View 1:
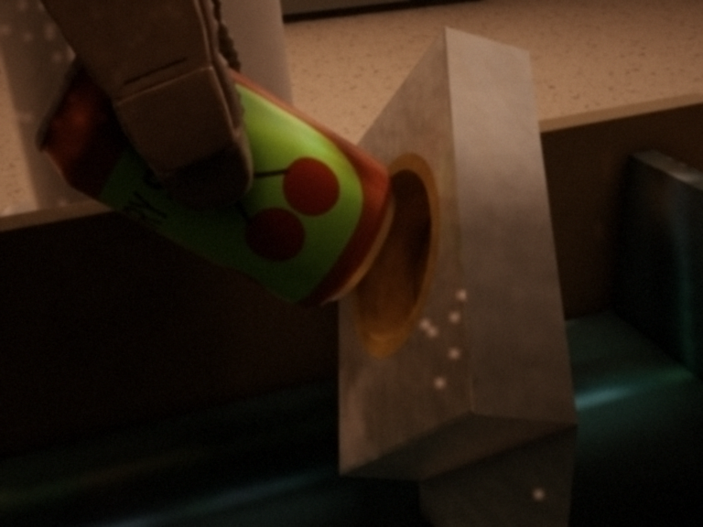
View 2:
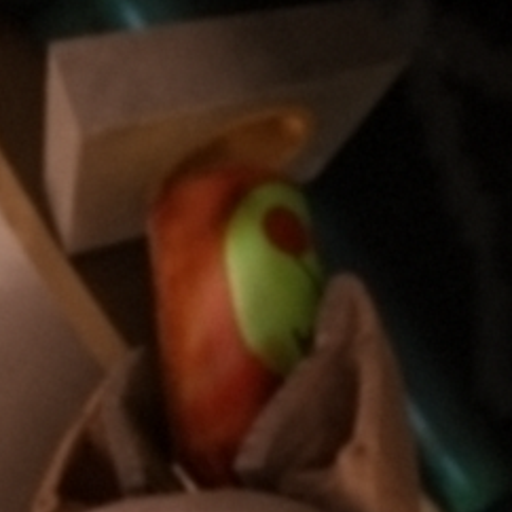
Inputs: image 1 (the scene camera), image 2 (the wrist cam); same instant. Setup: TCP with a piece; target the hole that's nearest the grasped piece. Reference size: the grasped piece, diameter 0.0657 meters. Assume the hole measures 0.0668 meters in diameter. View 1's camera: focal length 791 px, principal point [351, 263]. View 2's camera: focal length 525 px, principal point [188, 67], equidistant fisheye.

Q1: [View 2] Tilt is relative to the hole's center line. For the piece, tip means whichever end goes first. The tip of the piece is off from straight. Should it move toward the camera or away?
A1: toward
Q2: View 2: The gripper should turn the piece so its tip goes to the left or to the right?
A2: So the tip goes to the left.
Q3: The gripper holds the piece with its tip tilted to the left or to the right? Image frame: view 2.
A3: The tip is tilted to the right.
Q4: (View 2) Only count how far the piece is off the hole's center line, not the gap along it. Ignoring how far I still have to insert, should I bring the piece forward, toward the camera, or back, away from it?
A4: I should bring it forward.
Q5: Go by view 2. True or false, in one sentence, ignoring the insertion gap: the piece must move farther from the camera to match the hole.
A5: False, it must not move farther from the camera.
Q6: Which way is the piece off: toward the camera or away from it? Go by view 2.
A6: Away from the camera, 5 mm.
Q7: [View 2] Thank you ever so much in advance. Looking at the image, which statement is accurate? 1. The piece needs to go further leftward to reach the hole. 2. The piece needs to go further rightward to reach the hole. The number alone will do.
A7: 2
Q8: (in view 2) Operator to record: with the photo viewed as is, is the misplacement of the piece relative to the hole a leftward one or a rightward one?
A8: Leftward
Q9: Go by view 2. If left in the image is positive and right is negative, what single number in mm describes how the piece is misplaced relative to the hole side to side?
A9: +10 mm
